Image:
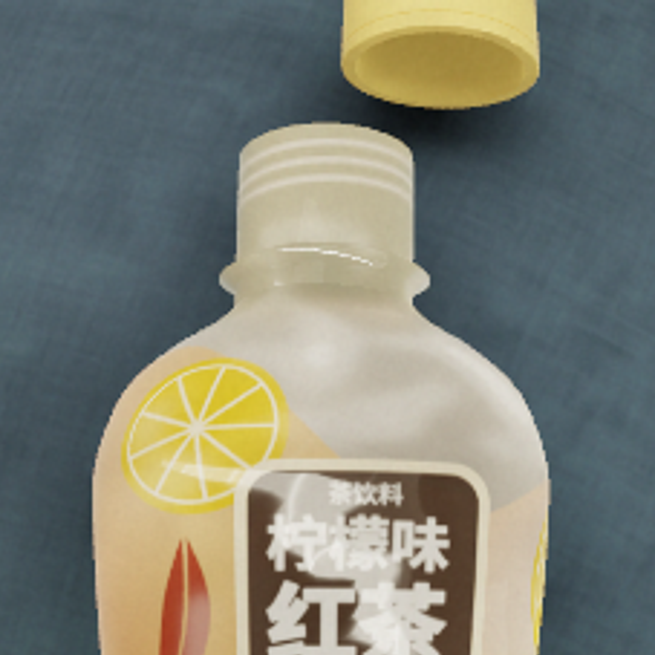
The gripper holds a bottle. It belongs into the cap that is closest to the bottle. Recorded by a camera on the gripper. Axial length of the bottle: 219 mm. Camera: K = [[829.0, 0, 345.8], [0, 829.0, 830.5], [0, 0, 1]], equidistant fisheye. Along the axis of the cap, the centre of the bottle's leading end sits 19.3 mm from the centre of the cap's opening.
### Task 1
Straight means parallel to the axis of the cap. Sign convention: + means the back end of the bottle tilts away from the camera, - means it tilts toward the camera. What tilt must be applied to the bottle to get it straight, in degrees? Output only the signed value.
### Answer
+3.9
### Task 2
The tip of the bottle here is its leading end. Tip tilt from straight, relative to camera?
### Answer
3.9° away from the camera.
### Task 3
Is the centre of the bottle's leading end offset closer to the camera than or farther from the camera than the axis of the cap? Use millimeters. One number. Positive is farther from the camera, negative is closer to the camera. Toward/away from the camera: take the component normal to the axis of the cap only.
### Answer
-3.4
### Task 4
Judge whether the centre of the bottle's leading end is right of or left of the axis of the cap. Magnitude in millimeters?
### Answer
17.3 mm left
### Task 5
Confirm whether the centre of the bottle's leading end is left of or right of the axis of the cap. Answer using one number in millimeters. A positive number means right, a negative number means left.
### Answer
-17.3
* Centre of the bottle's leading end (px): (326, 160)
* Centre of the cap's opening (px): (440, 70)
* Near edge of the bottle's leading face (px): (320, 123)
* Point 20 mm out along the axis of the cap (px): (441, 174)
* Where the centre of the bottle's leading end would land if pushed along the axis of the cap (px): (328, 59)
